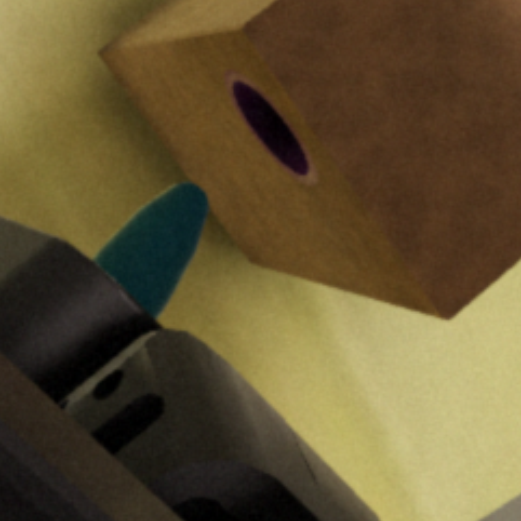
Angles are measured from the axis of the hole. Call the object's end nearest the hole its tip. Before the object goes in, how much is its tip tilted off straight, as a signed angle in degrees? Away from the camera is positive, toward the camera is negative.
+13°
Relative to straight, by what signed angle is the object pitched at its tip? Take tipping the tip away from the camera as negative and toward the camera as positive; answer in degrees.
-13°
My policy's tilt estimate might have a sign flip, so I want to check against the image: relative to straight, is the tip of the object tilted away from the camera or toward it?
The tip is tilted away from the camera.
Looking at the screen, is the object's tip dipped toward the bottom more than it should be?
No
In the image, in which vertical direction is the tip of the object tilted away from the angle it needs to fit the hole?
Up
